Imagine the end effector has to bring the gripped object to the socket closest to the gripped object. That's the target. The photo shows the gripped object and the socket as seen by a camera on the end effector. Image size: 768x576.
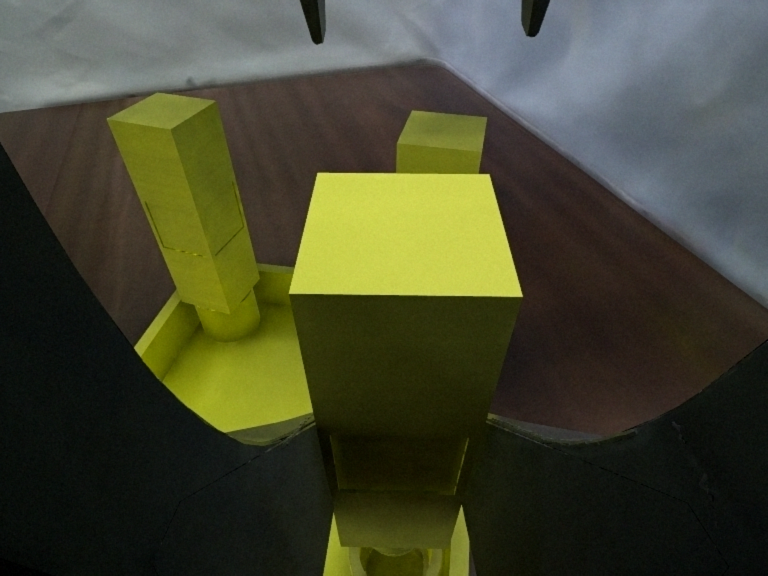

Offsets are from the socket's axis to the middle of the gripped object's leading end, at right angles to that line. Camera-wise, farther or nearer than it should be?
Farther
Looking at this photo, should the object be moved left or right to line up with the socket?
It should be moved right.
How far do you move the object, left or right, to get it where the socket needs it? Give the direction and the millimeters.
0.8 mm right
